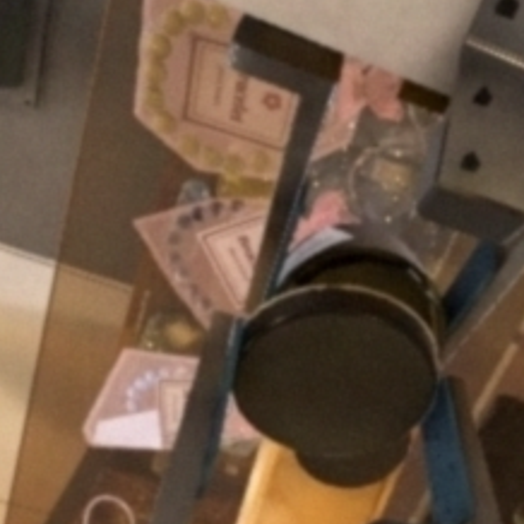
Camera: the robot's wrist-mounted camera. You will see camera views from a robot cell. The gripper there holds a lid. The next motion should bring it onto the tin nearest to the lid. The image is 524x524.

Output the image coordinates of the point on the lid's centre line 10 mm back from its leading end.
(334, 391)
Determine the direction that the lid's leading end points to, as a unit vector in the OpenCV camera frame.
[-0.01, -0.69, 0.72]
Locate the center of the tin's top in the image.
(360, 341)
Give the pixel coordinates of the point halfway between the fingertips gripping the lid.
(336, 368)
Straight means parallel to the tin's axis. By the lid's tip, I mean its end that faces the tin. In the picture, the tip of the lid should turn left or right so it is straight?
left
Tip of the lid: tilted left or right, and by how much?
Right by 6.1°
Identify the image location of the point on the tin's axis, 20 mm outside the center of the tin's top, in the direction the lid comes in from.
(366, 365)
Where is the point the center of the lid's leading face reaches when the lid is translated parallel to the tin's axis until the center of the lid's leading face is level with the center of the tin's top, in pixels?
(332, 350)
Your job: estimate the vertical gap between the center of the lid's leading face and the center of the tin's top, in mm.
16
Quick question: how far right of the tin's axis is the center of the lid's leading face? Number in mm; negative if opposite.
-10
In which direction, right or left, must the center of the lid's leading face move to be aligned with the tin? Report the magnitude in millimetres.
10 mm right
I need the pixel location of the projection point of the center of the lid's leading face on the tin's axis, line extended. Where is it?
(364, 360)
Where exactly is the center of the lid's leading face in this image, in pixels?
(334, 370)
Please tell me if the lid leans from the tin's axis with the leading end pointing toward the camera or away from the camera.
Toward
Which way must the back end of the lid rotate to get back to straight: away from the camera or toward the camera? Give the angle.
Toward the camera, 16.3°
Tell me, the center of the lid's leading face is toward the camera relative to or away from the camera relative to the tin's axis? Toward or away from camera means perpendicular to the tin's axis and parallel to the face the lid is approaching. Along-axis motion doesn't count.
Away
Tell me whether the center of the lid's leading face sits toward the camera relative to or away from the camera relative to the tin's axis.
Away
